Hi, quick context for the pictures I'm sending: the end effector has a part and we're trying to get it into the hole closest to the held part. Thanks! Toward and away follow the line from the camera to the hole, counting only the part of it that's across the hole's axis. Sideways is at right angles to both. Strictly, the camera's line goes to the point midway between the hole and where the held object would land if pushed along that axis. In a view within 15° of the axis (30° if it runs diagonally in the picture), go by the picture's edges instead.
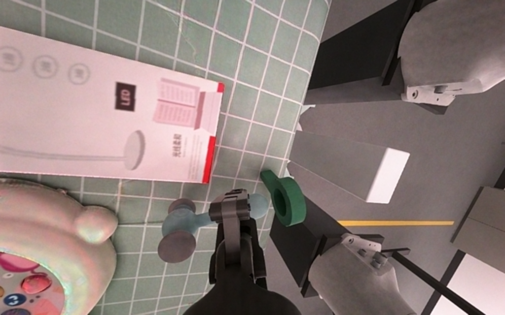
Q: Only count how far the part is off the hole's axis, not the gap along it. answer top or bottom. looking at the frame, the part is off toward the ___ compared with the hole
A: top

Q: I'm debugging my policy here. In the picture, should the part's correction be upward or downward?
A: Downward

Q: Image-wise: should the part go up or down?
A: Down
